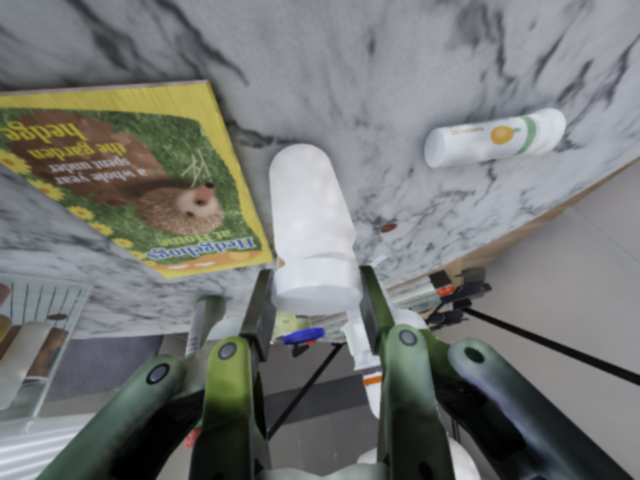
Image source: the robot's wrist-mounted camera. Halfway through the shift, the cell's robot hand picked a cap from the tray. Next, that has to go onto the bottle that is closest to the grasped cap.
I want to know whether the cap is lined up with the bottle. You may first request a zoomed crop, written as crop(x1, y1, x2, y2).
crop(260, 190, 410, 340)
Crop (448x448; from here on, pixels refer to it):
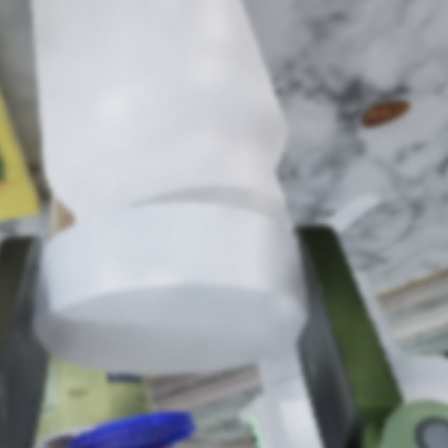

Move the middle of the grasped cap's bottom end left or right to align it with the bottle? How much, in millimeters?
Right, 3.5 mm

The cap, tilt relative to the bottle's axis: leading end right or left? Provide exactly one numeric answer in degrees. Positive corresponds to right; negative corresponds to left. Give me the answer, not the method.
8.0

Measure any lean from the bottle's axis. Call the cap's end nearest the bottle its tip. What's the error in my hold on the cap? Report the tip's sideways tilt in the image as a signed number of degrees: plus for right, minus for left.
8.0°

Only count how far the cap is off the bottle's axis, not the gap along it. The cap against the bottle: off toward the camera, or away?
toward the camera
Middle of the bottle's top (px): (186, 244)
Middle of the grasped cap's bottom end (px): (171, 267)
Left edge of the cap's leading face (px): (43, 277)
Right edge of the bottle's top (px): (290, 222)
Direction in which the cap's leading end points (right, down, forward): [-0.05, -0.82, 0.57]
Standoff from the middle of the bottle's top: 6.1 mm
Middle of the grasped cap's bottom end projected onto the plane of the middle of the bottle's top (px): (165, 237)
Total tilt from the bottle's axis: 8.0°
